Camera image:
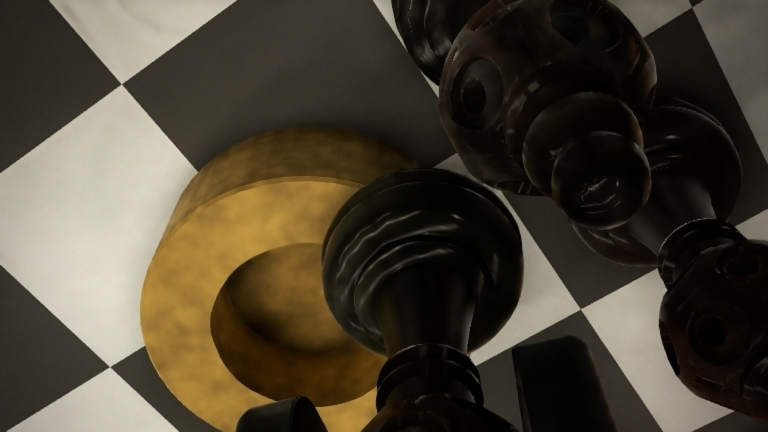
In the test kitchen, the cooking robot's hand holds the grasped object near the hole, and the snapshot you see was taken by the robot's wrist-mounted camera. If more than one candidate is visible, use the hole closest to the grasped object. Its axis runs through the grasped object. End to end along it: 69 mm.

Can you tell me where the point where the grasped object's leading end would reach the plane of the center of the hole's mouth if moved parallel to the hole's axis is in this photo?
(421, 245)

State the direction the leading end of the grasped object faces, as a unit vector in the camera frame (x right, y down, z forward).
[0.00, -0.53, 0.85]

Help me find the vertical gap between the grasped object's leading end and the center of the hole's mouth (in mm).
2 mm

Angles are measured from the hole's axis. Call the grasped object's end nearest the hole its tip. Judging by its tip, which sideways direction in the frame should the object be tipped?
Left

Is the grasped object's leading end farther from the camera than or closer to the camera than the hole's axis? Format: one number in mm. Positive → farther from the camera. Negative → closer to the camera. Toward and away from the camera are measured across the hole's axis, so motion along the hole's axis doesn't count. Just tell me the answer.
-15

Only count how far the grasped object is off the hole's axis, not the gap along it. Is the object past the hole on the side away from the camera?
No

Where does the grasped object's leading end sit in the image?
(422, 253)

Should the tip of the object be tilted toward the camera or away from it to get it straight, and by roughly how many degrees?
Away from the camera, 4°

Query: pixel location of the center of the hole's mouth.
(310, 330)
